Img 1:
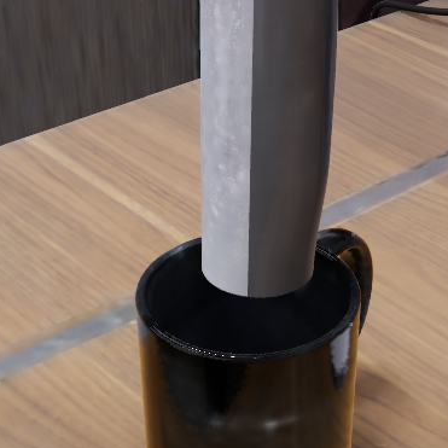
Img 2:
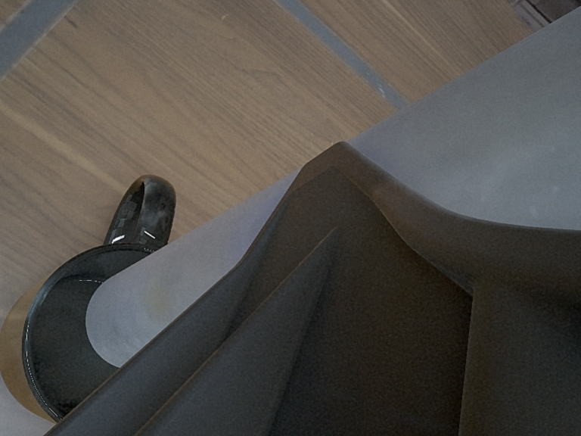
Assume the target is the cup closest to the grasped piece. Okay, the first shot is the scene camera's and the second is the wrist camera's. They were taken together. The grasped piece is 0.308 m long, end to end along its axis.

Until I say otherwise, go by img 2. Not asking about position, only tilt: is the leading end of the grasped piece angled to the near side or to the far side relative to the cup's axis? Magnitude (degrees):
Near side, 1°
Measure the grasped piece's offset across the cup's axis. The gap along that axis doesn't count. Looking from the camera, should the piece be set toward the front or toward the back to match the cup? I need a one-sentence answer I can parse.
It should be set toward the front.
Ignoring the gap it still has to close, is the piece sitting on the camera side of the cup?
No
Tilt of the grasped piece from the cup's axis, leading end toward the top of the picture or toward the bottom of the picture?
Down
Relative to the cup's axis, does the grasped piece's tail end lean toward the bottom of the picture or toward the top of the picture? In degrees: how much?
Up, 2°
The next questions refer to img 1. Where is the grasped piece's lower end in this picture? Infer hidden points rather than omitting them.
(257, 268)
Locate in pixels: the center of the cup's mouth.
(248, 288)
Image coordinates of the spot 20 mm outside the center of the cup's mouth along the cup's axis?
(248, 247)
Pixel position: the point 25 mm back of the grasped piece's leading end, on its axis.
(259, 215)
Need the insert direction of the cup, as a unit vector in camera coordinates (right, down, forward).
[-0.02, 0.82, 0.57]
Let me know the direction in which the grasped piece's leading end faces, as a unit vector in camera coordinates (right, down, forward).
[-0.04, 0.84, 0.55]
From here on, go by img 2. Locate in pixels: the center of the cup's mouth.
(129, 337)
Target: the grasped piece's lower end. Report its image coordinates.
(135, 319)
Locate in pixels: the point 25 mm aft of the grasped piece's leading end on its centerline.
(154, 313)
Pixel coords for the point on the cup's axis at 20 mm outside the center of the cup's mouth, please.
(143, 335)
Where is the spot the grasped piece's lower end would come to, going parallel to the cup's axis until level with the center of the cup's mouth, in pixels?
(132, 320)
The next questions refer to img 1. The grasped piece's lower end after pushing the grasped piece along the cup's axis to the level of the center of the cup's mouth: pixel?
(257, 278)
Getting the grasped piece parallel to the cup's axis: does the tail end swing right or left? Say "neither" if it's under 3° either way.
neither
